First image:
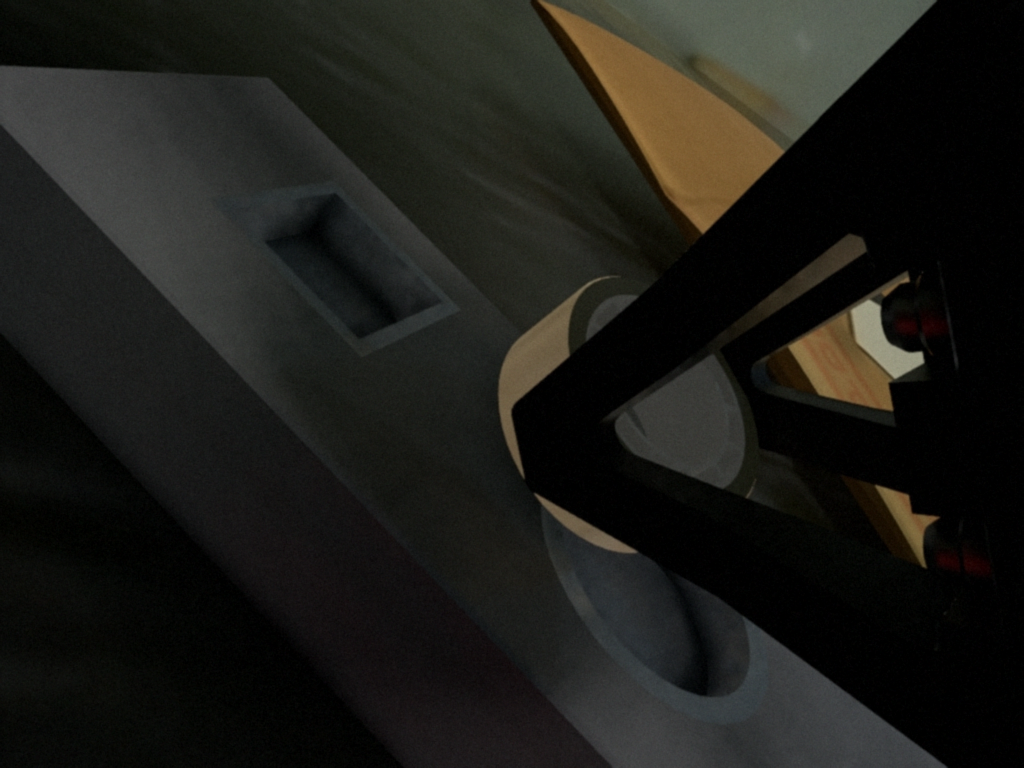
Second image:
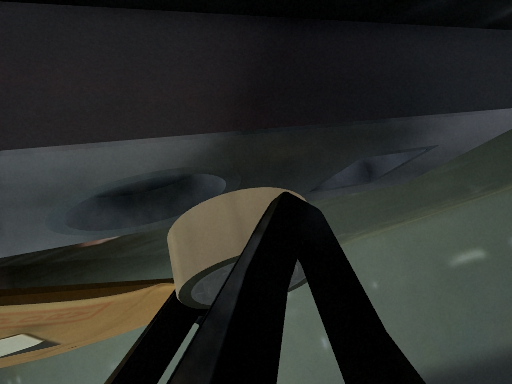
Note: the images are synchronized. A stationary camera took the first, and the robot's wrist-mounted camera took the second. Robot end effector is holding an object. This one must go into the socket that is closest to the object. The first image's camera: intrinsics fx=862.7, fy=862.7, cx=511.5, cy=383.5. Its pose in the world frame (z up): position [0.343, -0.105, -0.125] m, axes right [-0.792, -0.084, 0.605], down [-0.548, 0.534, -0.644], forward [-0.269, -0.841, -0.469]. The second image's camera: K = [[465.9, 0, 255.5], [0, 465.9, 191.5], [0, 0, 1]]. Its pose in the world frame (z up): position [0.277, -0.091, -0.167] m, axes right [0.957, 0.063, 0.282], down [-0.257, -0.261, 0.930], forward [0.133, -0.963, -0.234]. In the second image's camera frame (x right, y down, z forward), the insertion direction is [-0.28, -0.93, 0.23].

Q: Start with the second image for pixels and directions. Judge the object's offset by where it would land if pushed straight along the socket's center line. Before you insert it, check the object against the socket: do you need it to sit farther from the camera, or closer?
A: Closer
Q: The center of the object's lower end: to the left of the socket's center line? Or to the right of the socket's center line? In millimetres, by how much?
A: right, 22.6 mm
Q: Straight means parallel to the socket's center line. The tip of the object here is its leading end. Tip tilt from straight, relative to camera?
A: 15.8° away from the camera.
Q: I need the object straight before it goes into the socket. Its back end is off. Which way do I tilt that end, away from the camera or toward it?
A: Away from the camera.
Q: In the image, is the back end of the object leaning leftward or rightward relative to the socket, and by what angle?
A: Leftward, 2.7°
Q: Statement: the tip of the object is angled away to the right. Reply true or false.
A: true
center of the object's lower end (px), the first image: (597, 434)
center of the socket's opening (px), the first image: (658, 578)
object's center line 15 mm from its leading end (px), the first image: (659, 395)
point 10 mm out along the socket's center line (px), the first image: (699, 546)
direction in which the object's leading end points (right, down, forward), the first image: [-0.59, 0.45, 0.67]
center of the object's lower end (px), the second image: (239, 226)
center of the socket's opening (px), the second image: (148, 204)
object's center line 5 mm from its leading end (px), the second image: (243, 241)
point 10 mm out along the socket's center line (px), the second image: (157, 240)
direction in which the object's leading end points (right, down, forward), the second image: [-0.24, -0.84, 0.49]
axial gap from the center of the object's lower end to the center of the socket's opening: 10.3 mm
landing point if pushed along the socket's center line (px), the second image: (229, 193)
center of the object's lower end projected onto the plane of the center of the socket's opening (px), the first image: (558, 470)
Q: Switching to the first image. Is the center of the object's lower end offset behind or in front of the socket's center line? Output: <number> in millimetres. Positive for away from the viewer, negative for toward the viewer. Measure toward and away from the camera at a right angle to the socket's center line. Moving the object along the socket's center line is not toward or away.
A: -1.8
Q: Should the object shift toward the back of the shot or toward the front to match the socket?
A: Toward the back
